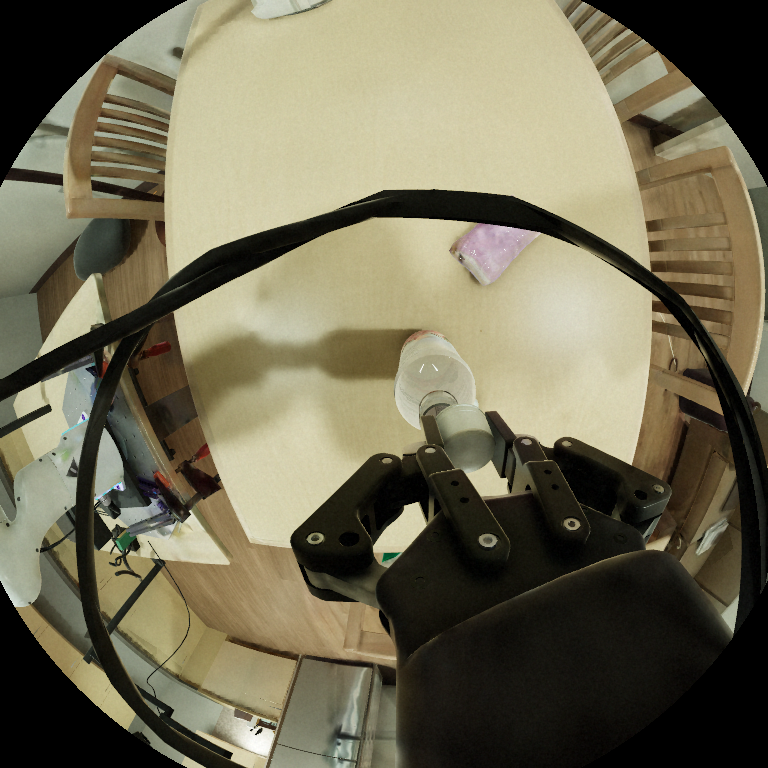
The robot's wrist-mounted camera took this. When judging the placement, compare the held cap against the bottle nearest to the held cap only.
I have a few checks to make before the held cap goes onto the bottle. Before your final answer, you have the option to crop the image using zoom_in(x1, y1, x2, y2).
zoom_in(360, 380, 500, 520)
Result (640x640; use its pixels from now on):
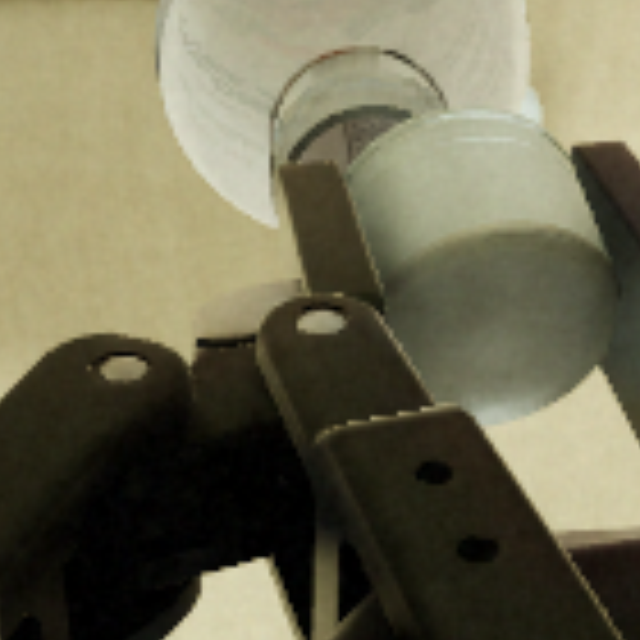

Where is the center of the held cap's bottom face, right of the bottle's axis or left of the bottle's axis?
Right

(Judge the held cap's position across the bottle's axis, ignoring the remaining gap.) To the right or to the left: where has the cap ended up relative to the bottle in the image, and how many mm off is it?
To the right, 10 mm

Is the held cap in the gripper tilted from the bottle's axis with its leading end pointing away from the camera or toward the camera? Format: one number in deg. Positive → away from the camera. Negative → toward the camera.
-12.6

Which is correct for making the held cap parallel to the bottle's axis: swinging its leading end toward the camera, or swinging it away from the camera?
Away
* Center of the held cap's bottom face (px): [453, 212]
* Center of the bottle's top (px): [371, 193]
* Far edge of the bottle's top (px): [393, 274]
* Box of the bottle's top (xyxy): [277, 104, 466, 277]
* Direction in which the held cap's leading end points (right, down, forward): [0.01, -0.48, 0.88]
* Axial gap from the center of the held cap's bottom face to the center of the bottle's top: 10 mm
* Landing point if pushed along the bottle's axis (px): [443, 181]
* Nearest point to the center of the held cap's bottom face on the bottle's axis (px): [378, 225]
